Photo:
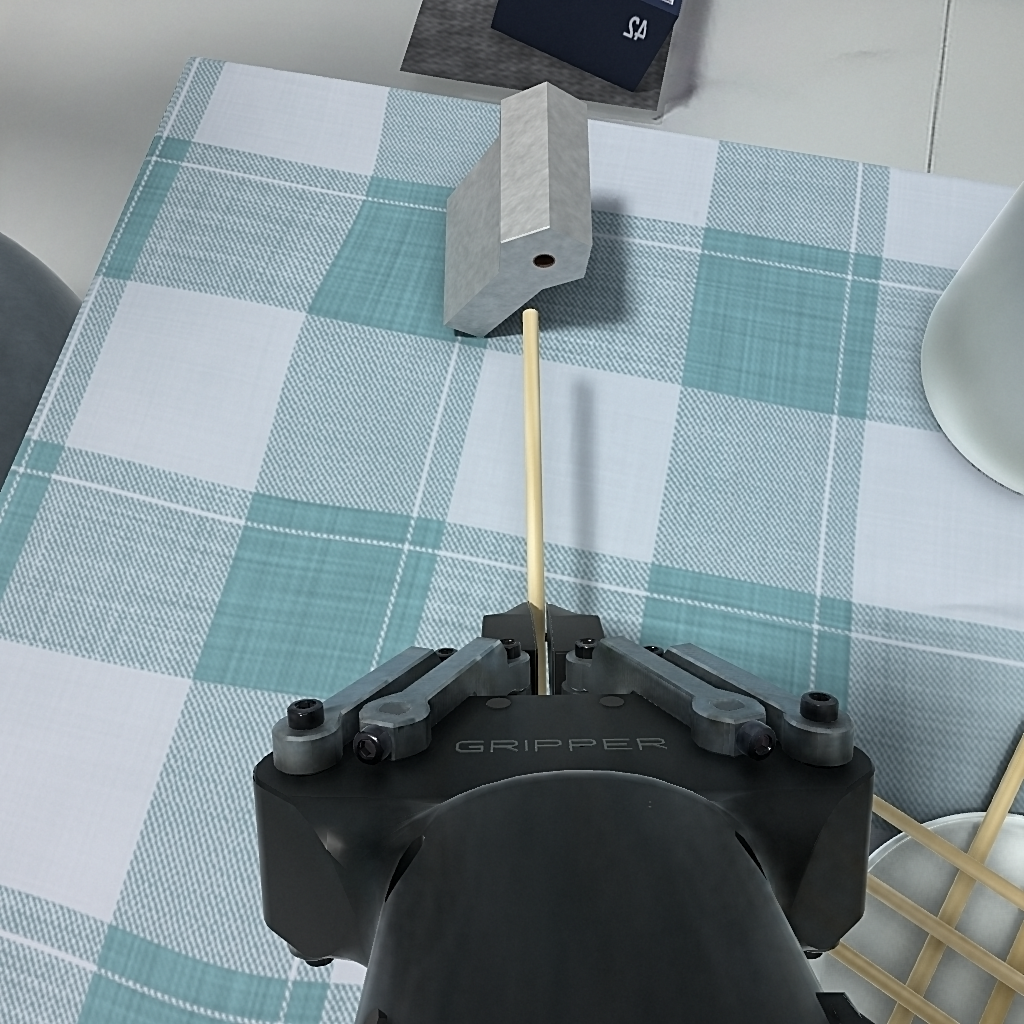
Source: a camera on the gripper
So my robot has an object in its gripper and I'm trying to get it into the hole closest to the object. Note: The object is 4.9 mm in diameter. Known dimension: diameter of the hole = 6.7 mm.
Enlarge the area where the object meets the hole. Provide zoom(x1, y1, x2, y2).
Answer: zoom(420, 170, 610, 360)
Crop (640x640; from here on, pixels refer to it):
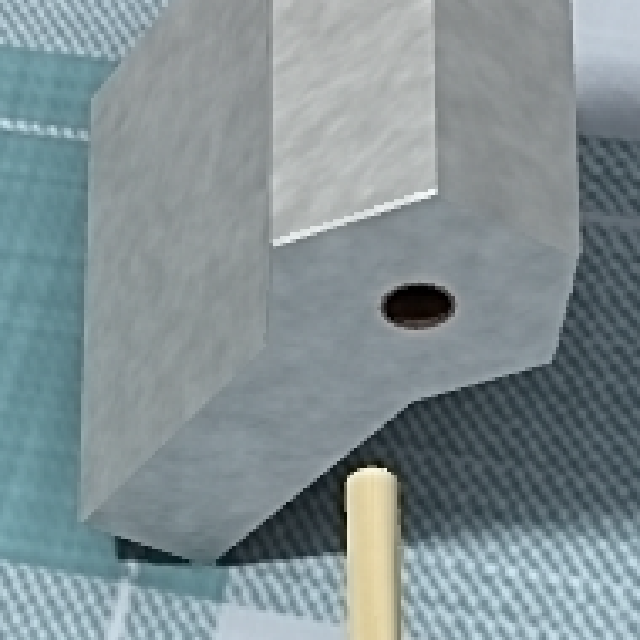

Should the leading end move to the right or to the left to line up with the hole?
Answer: right

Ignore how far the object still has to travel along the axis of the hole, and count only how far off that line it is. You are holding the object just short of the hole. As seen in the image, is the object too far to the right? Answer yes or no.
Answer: No

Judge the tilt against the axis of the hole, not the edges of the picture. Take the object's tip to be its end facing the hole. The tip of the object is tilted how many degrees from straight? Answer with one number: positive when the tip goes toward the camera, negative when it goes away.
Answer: +4.9°

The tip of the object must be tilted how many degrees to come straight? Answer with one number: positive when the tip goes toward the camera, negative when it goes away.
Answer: -4.9°

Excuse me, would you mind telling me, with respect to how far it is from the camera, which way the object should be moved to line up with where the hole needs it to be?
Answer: Farther from the camera
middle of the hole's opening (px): (417, 306)
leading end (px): (371, 477)
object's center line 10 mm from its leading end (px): (373, 573)
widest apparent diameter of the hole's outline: 67 px
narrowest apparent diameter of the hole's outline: 41 px
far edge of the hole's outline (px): (417, 326)
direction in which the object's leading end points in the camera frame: [-0.01, -0.97, 0.23]
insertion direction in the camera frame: [0.00, -0.95, 0.31]
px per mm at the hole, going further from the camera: 6.0
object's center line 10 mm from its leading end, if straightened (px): (372, 569)
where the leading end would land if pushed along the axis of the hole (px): (369, 255)
